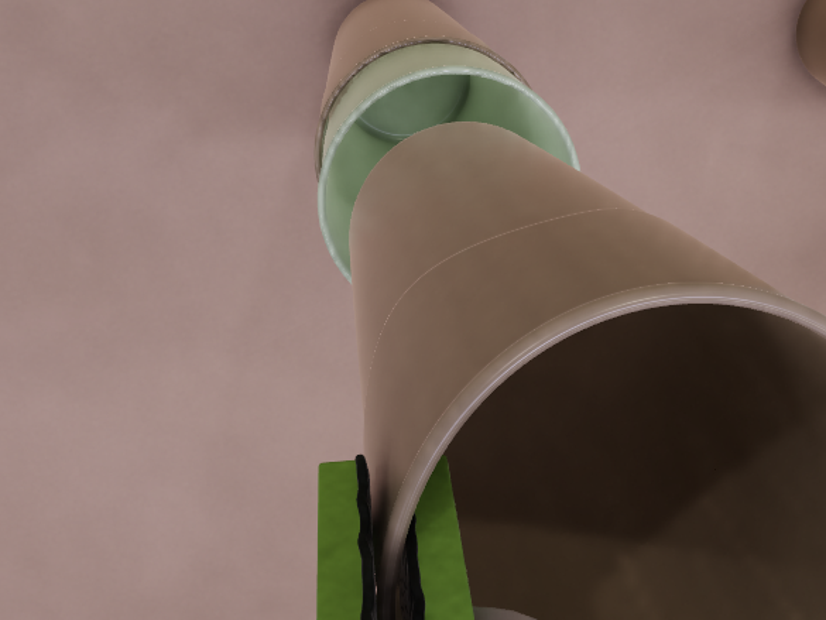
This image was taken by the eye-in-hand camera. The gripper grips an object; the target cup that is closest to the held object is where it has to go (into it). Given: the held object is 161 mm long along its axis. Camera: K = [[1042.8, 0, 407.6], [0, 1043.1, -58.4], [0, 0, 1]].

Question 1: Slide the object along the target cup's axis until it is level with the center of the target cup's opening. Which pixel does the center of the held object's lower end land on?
(443, 185)
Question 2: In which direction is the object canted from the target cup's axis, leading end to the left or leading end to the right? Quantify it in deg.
left, 5 degrees
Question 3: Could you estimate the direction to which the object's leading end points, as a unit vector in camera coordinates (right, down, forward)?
[-0.16, -0.05, 0.99]
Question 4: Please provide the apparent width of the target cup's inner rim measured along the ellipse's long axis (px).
252 px
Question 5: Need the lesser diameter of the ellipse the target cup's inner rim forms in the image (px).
238 px
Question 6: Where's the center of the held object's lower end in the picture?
(459, 230)
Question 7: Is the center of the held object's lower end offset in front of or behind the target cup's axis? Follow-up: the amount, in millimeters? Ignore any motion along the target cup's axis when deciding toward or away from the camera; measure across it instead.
in front, 4.9 mm
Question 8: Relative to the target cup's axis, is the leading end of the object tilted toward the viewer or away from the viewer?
away
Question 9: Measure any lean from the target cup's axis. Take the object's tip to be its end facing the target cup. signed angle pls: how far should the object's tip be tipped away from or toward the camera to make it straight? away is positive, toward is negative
-3°
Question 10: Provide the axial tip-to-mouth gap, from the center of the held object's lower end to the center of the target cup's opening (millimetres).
37.1 mm
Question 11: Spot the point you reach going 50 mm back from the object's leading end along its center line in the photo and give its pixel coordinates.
(500, 295)
